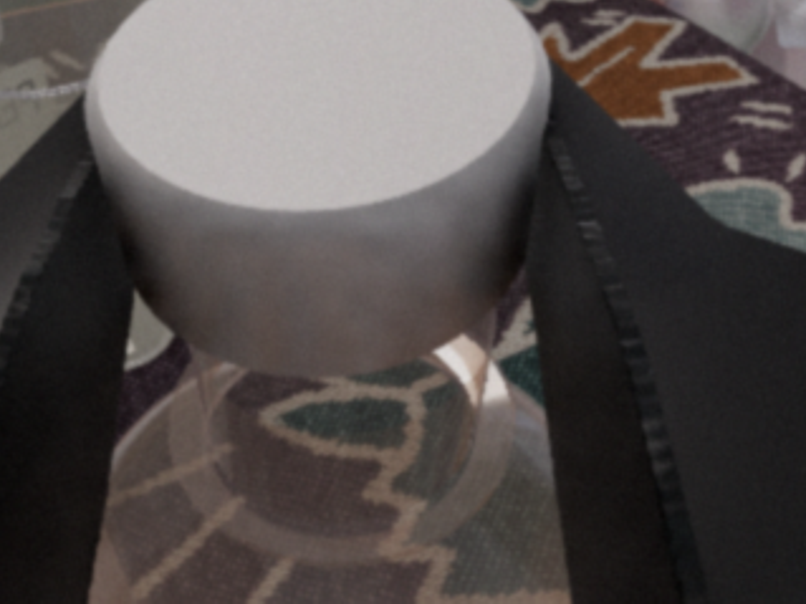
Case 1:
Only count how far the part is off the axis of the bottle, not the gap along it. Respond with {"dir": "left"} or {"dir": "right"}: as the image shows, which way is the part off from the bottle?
{"dir": "left"}
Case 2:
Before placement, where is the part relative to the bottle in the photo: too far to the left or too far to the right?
It's too far to the left.
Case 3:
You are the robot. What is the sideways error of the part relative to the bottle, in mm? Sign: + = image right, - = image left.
-1.4 mm
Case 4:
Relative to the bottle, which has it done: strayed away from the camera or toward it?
toward
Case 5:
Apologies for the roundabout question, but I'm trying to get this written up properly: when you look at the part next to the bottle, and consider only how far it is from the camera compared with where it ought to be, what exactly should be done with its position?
Move it farther from the camera
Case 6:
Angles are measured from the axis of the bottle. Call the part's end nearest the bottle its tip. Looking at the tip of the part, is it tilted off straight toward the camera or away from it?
Away
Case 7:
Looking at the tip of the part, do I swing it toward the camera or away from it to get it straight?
Toward
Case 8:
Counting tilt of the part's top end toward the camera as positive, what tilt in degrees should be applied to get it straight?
-4°
